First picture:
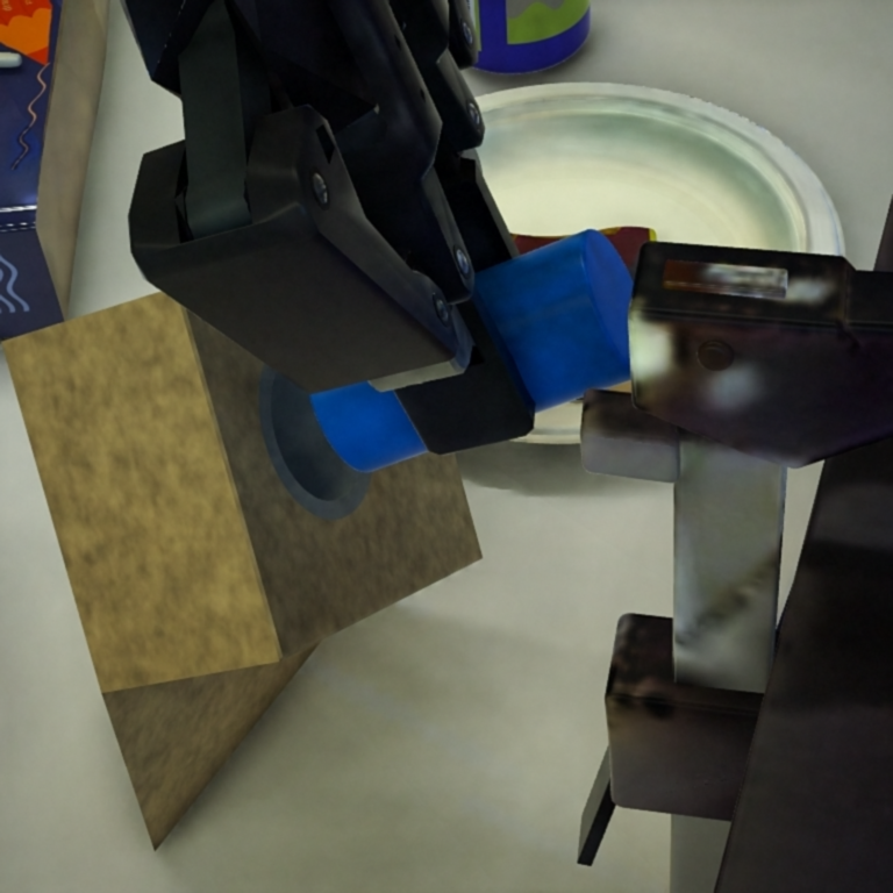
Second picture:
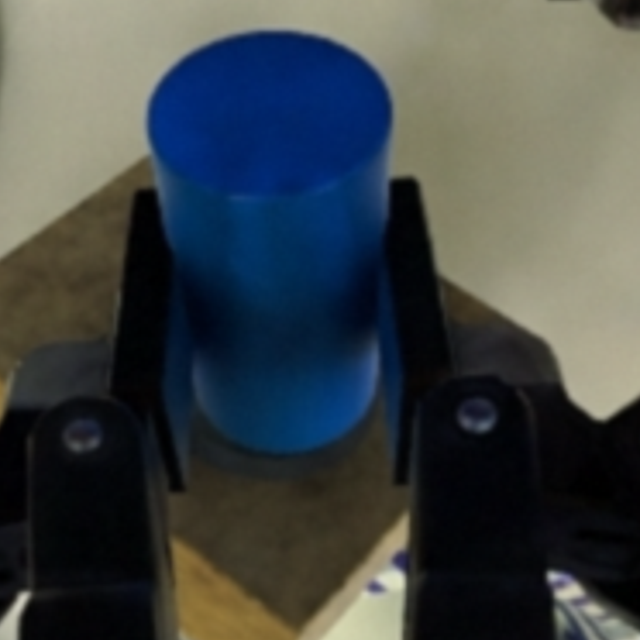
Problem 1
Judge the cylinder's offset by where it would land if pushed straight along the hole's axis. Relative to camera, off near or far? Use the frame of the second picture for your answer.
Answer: Near
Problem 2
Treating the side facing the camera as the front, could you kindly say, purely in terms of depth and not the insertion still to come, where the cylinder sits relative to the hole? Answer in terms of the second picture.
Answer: In front of it
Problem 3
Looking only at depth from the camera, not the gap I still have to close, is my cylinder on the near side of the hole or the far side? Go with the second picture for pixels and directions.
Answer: It's on the near side.
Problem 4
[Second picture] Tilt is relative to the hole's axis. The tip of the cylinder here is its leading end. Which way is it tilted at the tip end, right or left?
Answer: right
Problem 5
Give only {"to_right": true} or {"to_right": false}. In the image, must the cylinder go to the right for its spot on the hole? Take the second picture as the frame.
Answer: {"to_right": false}
